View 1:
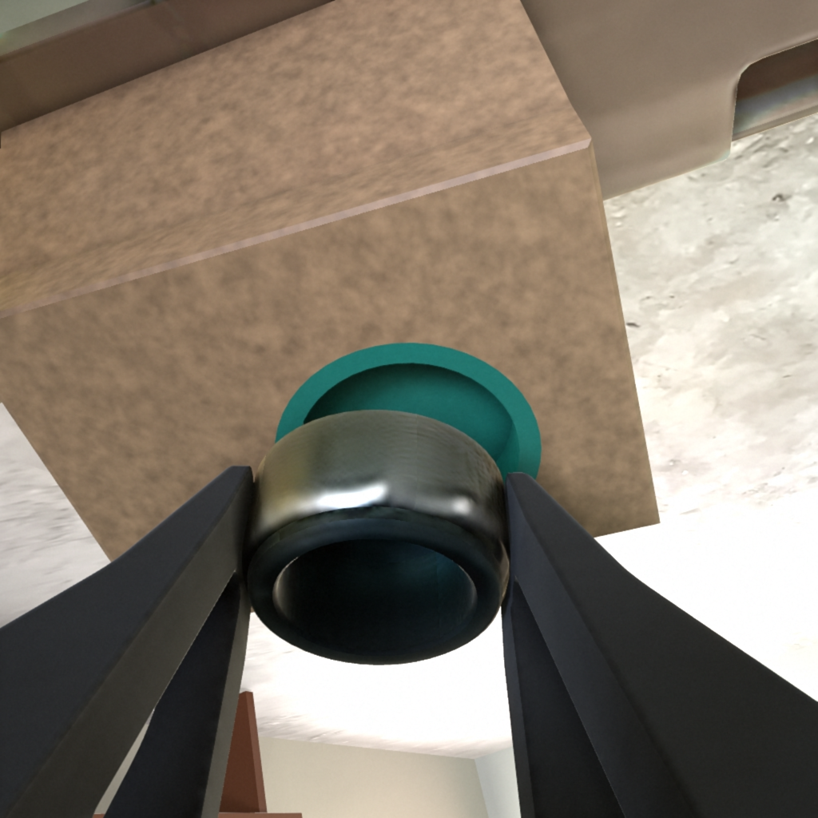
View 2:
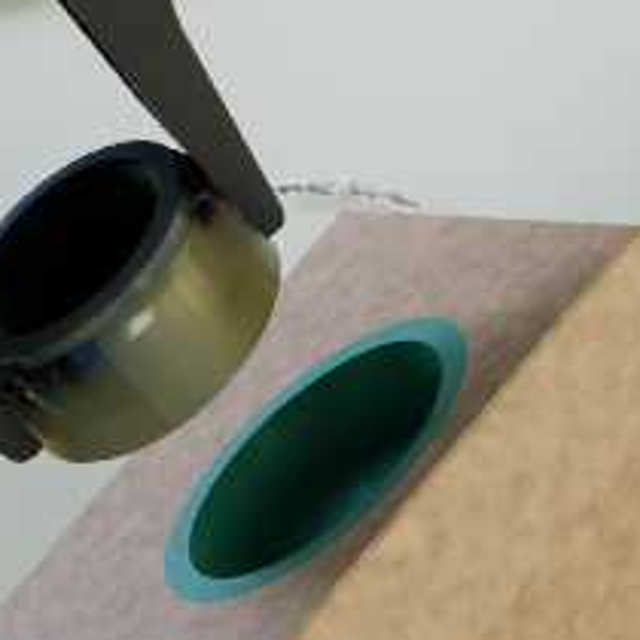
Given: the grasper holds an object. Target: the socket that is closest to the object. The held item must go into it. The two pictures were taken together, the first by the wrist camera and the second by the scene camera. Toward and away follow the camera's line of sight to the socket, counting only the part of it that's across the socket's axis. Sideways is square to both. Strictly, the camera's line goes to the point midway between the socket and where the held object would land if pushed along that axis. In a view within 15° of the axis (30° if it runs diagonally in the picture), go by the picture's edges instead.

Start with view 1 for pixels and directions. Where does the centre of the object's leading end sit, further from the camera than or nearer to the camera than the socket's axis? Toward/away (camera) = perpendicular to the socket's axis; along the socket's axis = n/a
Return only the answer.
nearer
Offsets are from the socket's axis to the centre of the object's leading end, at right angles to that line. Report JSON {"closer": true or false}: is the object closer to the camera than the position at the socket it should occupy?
{"closer": true}
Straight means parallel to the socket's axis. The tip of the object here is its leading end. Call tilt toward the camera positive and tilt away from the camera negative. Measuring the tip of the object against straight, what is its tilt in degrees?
+9°
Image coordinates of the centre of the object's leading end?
[379, 494]
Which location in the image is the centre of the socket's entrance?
[408, 458]
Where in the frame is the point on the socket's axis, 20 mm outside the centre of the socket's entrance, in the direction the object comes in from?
[408, 541]
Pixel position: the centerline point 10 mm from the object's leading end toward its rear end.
[377, 551]
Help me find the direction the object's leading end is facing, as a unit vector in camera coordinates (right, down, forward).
[0.01, -0.69, 0.73]
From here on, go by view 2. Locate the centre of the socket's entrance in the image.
[314, 458]
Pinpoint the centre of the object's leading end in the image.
[160, 346]
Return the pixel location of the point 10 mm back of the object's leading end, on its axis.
[107, 291]
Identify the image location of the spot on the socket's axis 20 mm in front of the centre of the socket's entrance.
[203, 337]
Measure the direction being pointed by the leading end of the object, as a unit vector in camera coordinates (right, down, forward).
[0.56, 0.63, 0.54]
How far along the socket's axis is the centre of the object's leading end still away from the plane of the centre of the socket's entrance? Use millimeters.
19 mm
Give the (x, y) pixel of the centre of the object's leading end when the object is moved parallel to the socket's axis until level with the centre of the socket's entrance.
[268, 462]
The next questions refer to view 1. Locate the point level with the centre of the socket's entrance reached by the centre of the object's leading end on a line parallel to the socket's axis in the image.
[382, 417]
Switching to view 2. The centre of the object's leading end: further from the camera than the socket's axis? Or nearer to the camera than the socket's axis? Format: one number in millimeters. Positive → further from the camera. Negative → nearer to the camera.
8
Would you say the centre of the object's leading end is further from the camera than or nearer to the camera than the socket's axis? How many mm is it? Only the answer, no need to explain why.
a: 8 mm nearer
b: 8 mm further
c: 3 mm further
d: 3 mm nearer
b
